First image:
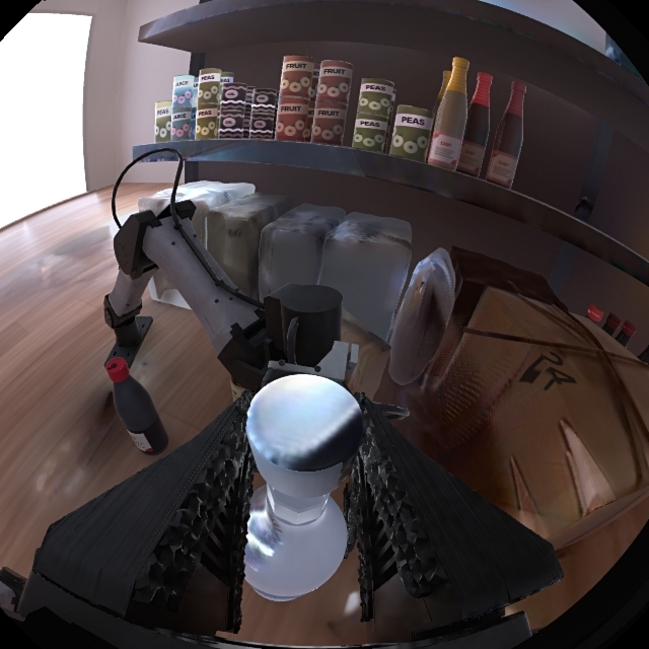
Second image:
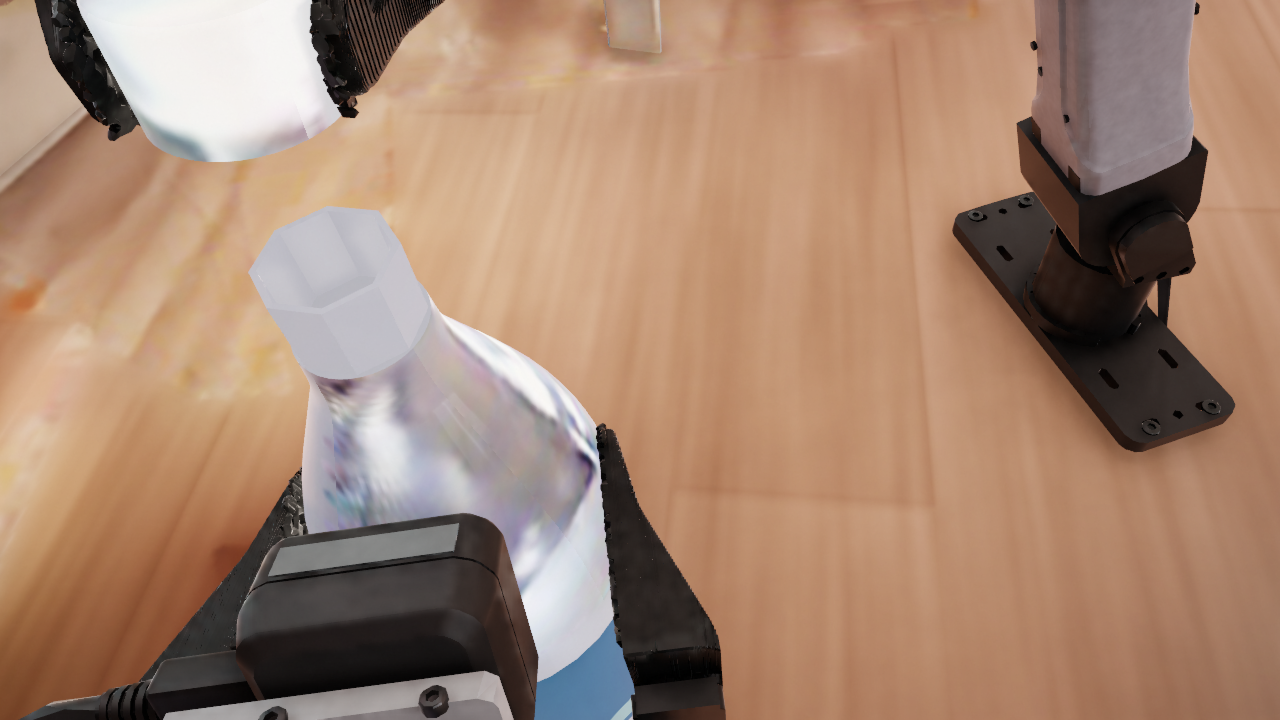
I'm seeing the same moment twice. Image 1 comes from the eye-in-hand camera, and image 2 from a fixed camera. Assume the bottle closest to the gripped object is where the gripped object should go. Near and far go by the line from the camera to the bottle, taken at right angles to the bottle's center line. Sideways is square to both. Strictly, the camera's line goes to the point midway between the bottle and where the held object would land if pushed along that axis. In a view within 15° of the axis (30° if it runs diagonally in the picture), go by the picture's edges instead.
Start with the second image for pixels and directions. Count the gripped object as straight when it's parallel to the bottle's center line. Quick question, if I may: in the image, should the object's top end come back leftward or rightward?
It should come back 5° leftward.

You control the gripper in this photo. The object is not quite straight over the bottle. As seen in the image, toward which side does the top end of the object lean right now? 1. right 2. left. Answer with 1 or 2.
1

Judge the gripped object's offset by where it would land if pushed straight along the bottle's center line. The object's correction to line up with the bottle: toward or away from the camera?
Toward

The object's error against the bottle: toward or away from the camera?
Away

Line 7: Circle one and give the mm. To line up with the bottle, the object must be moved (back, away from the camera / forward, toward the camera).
Forward, toward the camera, 3.1 mm

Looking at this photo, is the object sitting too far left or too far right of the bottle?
It's sitting too far right.
